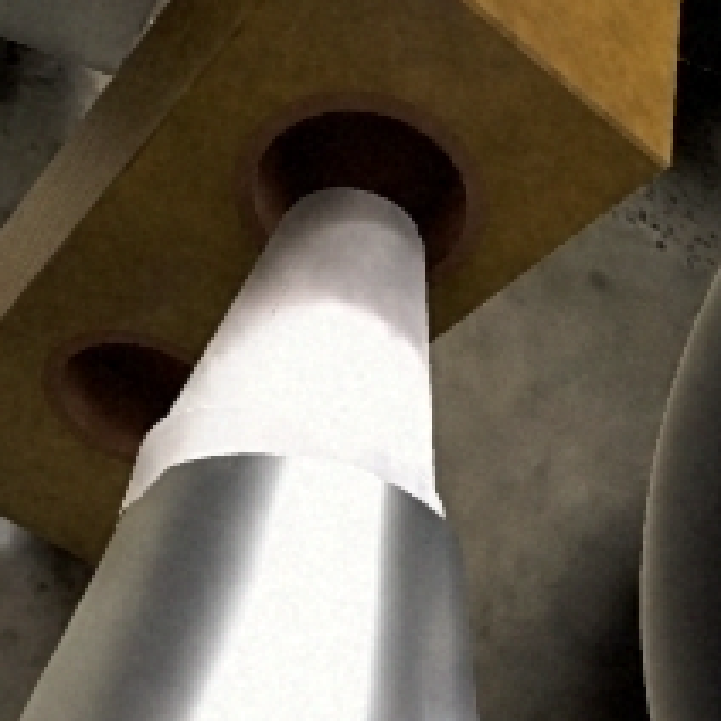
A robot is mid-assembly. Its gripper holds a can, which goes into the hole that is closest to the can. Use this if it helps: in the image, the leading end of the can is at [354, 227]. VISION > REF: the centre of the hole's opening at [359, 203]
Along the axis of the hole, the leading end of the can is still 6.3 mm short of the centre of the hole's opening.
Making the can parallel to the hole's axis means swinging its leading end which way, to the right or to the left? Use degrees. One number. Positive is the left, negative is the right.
+1

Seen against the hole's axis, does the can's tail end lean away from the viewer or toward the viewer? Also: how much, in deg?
7° away

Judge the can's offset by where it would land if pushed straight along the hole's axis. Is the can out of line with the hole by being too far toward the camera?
Yes

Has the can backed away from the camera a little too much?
No
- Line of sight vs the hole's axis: 42°
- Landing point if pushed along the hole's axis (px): [361, 192]
